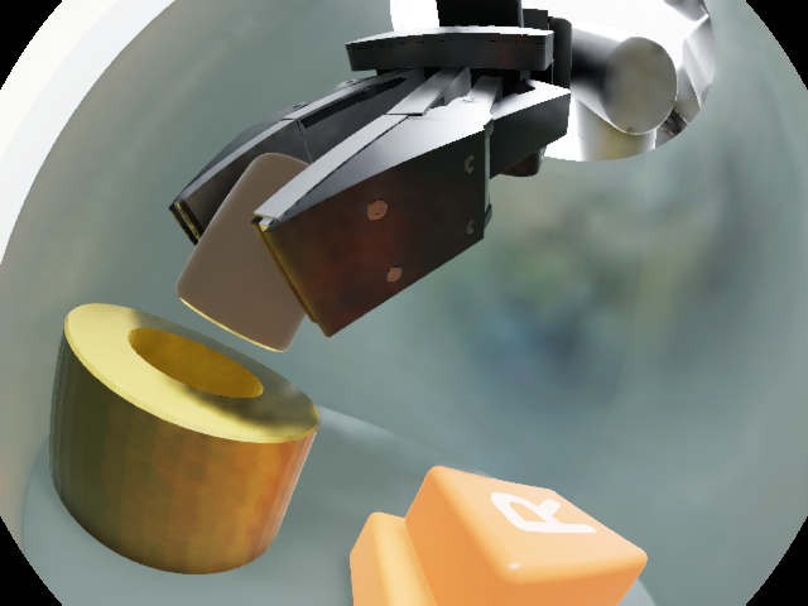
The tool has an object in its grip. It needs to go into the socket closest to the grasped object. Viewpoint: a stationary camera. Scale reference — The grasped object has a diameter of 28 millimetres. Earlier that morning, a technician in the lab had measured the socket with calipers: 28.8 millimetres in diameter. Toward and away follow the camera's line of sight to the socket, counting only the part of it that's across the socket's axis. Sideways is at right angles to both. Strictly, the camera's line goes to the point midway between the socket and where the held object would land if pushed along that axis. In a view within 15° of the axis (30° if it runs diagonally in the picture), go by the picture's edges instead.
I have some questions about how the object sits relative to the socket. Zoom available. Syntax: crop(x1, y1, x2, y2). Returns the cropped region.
crop(20, 170, 330, 480)
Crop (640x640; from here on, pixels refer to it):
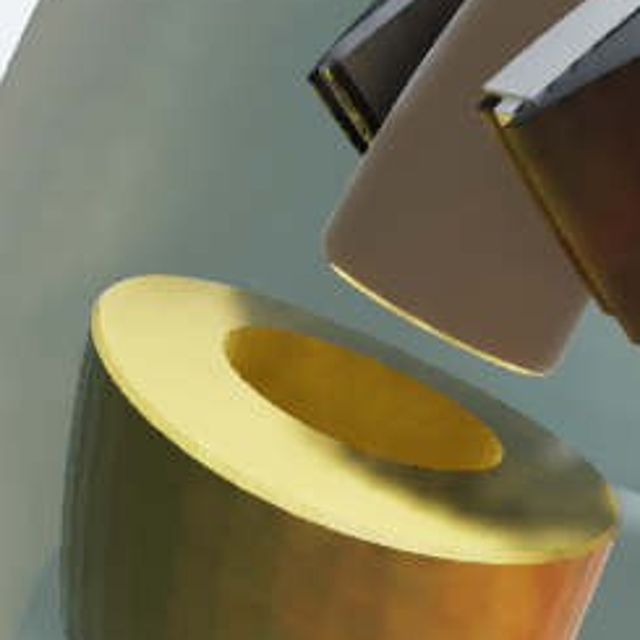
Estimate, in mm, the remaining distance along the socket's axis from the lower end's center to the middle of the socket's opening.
8.2 mm
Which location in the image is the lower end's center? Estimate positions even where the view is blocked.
(431, 318)
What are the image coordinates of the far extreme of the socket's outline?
(378, 361)
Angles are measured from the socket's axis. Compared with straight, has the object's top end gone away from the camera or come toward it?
Away
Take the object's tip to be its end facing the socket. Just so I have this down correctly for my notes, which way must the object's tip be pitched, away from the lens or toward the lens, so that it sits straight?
Away
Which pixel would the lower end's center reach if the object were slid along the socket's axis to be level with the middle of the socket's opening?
(404, 391)
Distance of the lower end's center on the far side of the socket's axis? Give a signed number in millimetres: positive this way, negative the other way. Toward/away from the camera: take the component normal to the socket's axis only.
6.5
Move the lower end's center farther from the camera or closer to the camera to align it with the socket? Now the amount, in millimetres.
6.5 mm closer
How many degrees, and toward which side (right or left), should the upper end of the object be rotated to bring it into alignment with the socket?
4° to the left
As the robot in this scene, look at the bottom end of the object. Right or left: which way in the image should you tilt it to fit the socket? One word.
right
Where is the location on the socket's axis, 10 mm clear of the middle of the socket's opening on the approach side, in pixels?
(400, 293)
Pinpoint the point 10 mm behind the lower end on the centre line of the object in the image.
(476, 230)
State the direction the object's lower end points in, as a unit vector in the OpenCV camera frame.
[-0.42, 0.88, -0.22]
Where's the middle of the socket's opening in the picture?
(364, 393)
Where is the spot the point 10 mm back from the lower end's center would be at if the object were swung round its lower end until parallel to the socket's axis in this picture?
(470, 227)
